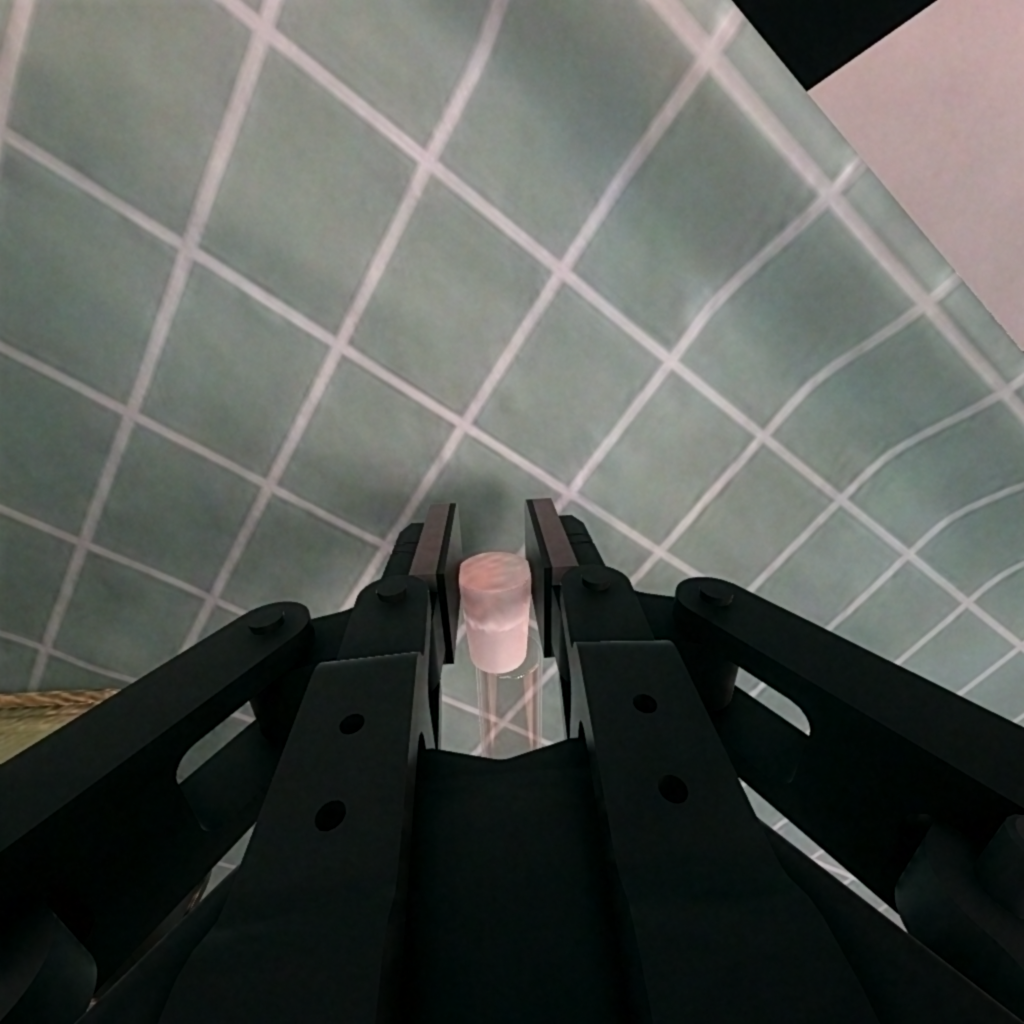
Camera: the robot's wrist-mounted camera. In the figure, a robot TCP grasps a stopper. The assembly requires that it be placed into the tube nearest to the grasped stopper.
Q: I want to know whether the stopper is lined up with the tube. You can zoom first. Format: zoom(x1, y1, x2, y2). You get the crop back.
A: zoom(400, 540, 590, 730)
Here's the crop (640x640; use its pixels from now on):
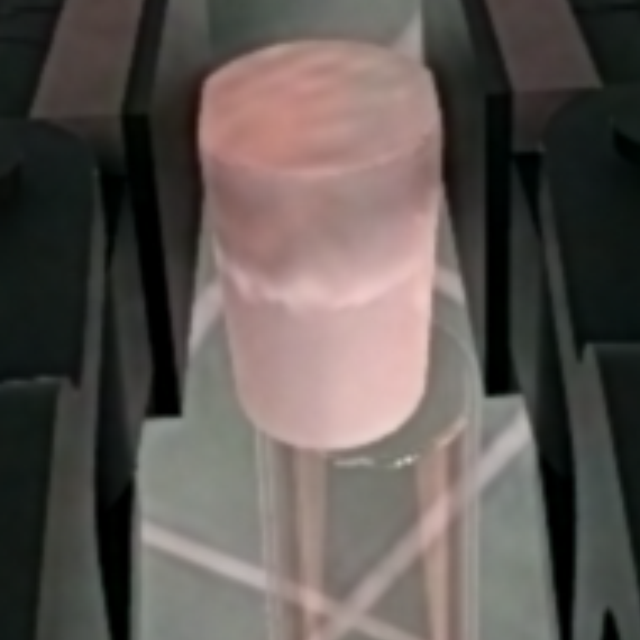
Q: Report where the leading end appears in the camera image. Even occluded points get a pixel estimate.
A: (331, 384)
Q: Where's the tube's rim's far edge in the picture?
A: (363, 310)
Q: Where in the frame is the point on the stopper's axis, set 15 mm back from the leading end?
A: (325, 238)
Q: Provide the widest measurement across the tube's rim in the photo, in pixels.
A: 208
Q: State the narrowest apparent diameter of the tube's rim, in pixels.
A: 145
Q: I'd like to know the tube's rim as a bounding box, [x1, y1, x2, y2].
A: [262, 310, 470, 455]
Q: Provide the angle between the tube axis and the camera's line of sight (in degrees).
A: 48
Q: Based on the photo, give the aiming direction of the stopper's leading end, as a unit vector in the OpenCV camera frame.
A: [0.02, 0.91, 0.41]
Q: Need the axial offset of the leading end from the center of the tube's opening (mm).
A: 2.3
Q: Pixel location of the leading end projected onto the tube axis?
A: (366, 357)
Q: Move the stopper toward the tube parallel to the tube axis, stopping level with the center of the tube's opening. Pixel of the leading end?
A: (332, 405)
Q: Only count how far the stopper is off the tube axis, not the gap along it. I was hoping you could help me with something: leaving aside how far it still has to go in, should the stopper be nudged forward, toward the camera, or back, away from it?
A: back
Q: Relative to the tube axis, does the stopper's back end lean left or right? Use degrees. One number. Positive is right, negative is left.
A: 0
